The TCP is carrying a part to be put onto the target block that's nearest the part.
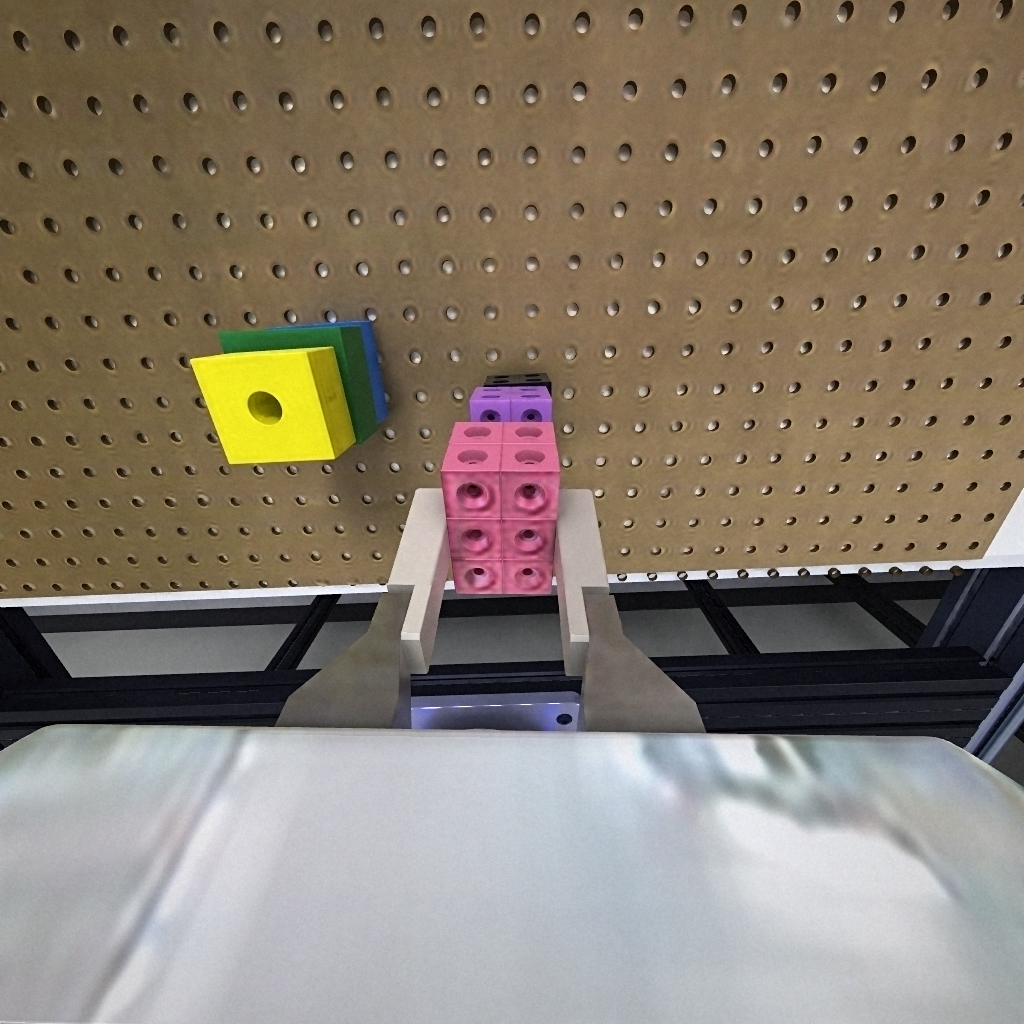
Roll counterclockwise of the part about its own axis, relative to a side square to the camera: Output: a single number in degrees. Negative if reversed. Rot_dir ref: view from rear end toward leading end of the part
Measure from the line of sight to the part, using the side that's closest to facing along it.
4
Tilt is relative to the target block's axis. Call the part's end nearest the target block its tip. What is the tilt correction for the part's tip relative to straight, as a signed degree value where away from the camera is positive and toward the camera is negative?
+10°
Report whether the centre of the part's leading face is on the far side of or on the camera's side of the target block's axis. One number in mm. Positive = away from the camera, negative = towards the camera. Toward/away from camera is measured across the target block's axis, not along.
2.4
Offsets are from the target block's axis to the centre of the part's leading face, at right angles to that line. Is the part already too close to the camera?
No
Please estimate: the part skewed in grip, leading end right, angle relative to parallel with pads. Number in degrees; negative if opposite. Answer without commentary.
0
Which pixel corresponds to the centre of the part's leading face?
(505, 483)
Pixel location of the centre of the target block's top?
(511, 457)
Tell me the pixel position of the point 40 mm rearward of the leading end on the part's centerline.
(501, 539)
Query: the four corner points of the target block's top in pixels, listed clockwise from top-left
(468, 399), (552, 398), (549, 508), (474, 509)
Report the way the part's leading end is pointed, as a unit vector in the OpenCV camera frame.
[0.02, -0.59, 0.81]
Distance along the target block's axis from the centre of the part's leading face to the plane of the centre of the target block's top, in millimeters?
30.5 mm
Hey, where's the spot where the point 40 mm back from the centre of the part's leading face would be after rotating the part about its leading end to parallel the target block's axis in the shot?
(503, 523)
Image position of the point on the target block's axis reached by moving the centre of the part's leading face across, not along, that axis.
(510, 478)
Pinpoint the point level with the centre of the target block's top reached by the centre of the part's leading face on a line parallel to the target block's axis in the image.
(506, 461)
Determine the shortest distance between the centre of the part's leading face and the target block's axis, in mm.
3.6 mm
